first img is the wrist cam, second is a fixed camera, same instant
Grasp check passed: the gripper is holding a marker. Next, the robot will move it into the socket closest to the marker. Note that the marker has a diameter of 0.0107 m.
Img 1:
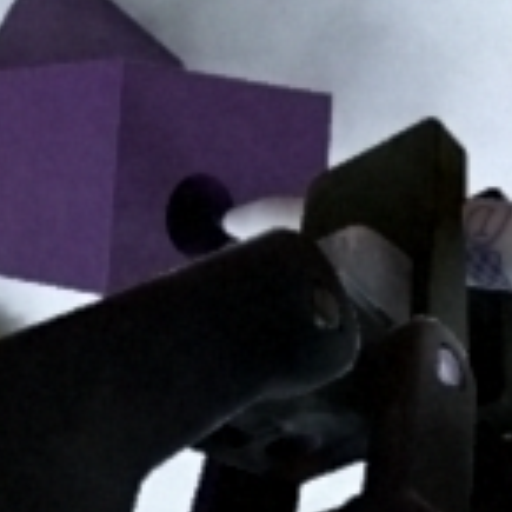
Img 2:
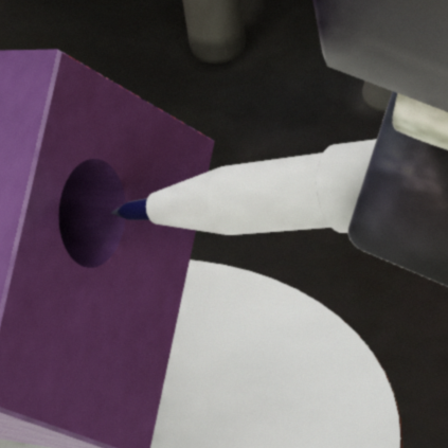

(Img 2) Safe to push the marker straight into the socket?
Not yet. Tilt the marker's tail end 8° toward the bottom of the picture, pivoting on its leading end. Then push it straight in.

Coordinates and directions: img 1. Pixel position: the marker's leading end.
[211, 219]

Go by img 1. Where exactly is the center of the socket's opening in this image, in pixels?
[201, 216]

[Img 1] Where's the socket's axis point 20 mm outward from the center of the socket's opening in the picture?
[280, 222]

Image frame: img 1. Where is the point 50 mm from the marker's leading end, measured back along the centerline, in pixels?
[407, 236]

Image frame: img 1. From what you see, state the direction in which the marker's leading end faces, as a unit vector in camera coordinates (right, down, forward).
[-0.59, 0.07, 0.80]

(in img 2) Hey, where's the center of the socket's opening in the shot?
[93, 213]

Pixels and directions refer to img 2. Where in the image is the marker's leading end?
[110, 213]

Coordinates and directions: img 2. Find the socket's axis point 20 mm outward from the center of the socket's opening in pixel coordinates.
[219, 220]

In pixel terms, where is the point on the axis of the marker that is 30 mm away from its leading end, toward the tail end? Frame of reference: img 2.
[311, 191]

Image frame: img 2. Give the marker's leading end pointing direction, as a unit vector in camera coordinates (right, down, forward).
[-0.73, 0.08, 0.68]

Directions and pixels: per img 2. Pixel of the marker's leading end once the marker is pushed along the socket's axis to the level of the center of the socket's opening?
[91, 212]

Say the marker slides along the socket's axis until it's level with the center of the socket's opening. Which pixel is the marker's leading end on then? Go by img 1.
[200, 218]
